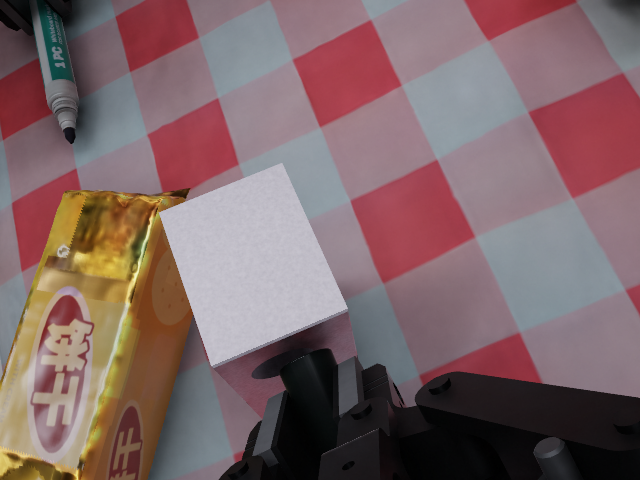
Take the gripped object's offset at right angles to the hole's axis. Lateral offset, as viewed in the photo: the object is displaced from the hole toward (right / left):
Right
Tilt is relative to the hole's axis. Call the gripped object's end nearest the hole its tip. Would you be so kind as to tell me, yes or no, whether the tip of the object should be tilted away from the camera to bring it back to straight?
Yes
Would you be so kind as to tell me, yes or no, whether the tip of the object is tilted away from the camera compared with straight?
No
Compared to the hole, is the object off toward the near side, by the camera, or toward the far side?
Toward the near side, 3.2 mm.
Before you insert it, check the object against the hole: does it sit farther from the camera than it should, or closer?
Closer
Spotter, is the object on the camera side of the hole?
Yes
